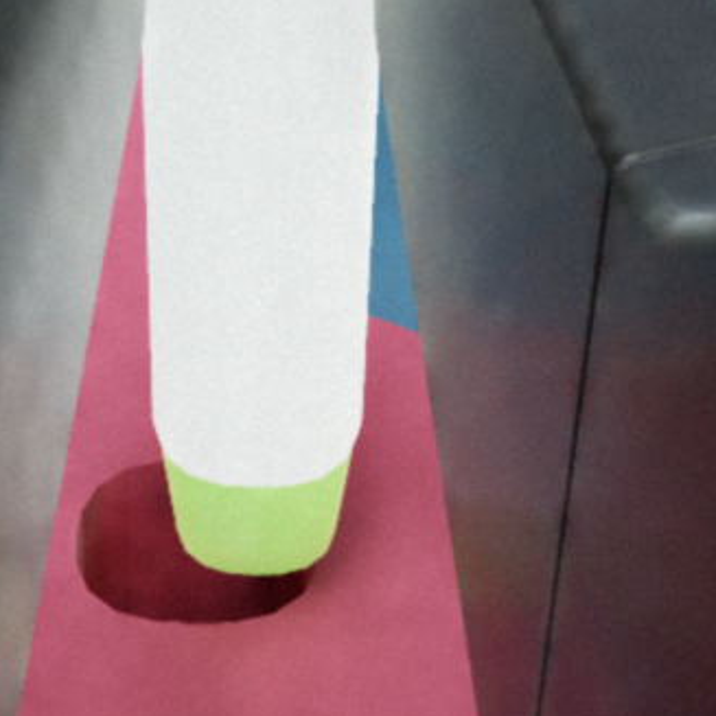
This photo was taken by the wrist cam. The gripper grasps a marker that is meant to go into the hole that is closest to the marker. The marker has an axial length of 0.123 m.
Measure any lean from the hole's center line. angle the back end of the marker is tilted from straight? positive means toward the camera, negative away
+8.7°
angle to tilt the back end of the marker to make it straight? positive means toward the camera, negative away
-8.7°
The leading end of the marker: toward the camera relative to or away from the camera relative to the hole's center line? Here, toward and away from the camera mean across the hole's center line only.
toward
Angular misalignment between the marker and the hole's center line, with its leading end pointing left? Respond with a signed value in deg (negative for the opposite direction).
0.0
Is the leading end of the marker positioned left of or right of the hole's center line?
right
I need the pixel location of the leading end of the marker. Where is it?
(256, 523)
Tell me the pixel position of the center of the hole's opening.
(198, 538)
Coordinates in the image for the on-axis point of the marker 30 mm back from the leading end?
(259, 139)
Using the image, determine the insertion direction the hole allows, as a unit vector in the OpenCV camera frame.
[0.01, 0.79, 0.61]
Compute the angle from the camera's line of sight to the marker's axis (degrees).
39.5°
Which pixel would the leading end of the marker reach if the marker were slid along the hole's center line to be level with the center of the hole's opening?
(255, 560)
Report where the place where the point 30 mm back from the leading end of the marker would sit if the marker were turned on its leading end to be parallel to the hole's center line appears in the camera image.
(258, 84)
